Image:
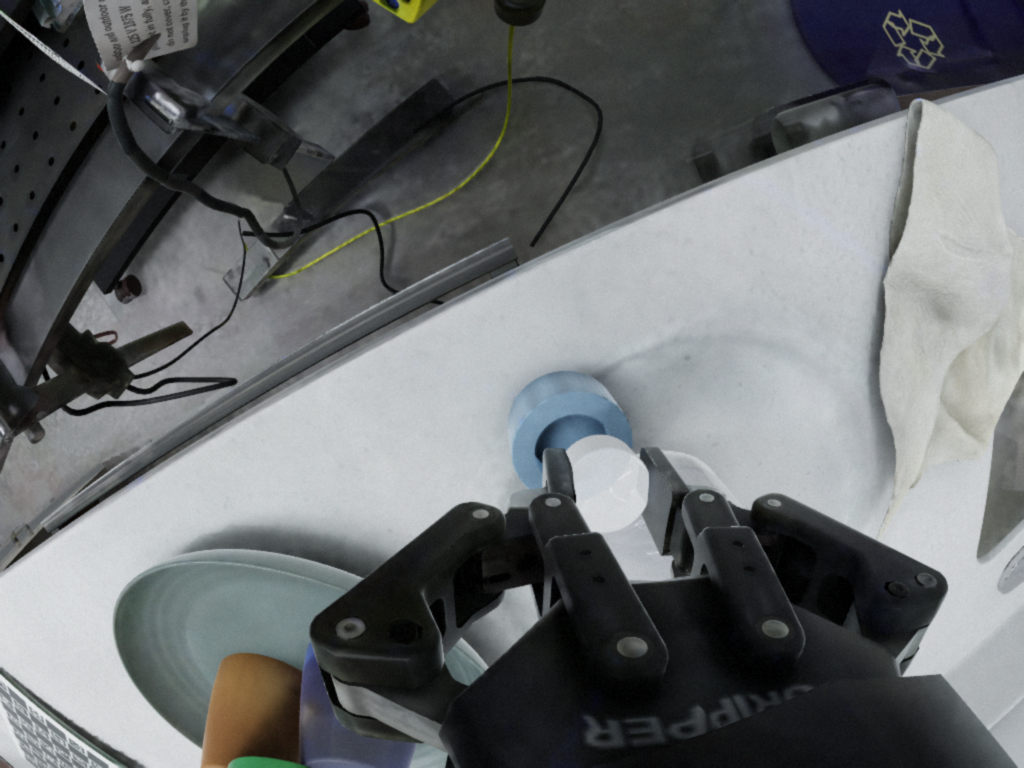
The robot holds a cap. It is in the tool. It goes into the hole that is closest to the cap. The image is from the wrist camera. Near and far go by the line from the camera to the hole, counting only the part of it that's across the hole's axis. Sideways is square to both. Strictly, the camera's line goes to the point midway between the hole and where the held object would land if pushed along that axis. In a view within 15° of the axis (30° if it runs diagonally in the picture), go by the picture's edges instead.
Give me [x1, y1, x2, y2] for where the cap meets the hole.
[470, 350, 660, 540]
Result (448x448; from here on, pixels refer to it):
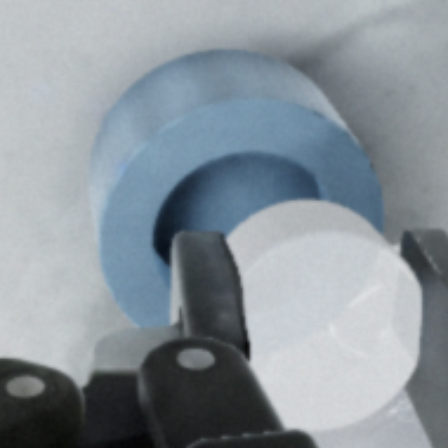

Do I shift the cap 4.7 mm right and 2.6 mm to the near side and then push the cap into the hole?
No. That move goes the wrong way. Tilt the cap's tail end 12 deg to the far side, pivoting on its leading end. Move the cap 4.7 mm left and 2.6 mm to the near side. Then slide it straight in.

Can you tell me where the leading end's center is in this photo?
[302, 295]

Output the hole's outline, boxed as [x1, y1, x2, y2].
[152, 151, 334, 317]

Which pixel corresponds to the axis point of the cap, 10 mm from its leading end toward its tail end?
[314, 316]

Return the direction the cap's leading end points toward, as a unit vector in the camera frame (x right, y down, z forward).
[-0.01, -0.13, 0.99]

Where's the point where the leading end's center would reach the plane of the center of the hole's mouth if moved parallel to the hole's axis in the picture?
[276, 238]

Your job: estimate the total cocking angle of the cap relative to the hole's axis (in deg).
13
